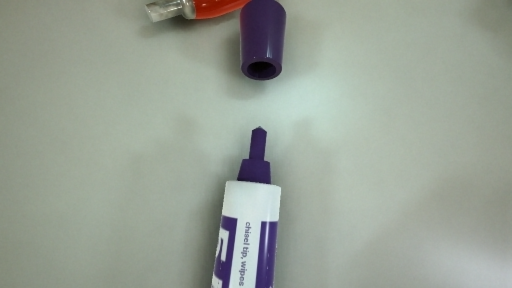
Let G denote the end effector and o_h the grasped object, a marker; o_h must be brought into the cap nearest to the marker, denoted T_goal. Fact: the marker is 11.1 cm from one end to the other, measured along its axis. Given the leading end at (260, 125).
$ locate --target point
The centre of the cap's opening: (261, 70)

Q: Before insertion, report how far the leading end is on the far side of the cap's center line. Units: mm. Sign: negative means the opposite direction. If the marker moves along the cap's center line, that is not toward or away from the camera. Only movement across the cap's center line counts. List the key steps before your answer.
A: Leading end at (260, 125), cap at (261, 70)
Gap along the axis ≈ 23.6 mm
Pushed straight in, it lands at (261, 62)
Its miss has a component of 7.8 px towards the camera
Scale that way ≈ 1.59 px/mm
Offset = 7.8 / 1.59 = 4.9 mm
Answer: -4.9
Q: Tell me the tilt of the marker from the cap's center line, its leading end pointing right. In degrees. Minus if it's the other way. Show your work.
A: Leading end at (260, 125)
30 mm back along its center line: (249, 221)
If it were straight, that would be at (257, 221)
The difference has a component of 7.7 px left
At about 3.36 px/mm, that's 7.7 / 3.36 = 2.3 mm
Its tail end leans asin(2.3 / 30) = 4° that way, so its leading end points right
Answer: 4
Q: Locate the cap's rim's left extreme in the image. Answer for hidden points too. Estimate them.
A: (246, 70)
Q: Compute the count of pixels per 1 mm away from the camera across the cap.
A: 1.5
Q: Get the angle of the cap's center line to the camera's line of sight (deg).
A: 58°
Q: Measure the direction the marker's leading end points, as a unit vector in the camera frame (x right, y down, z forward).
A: [0.11, -0.97, 0.24]
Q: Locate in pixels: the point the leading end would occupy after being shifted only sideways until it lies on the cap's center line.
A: (259, 130)
